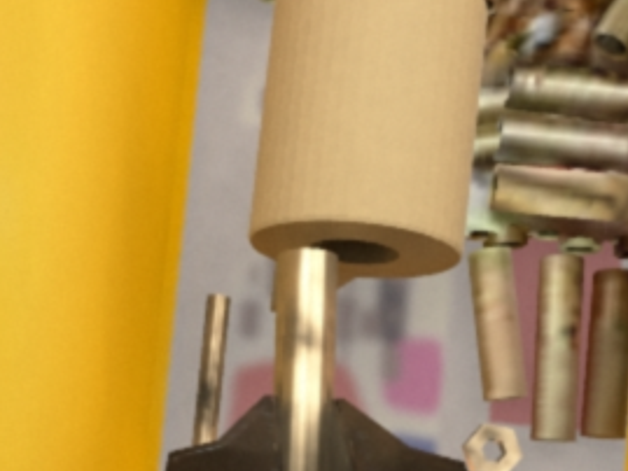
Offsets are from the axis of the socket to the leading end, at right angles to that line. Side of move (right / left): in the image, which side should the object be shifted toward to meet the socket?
Right

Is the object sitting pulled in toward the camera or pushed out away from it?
Pulled in toward the camera, 4.5 mm.

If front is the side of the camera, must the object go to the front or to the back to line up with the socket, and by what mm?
To the back, 4.5 mm.

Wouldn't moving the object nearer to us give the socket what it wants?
No

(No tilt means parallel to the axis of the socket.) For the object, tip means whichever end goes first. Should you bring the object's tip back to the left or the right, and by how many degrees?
The right, 5°
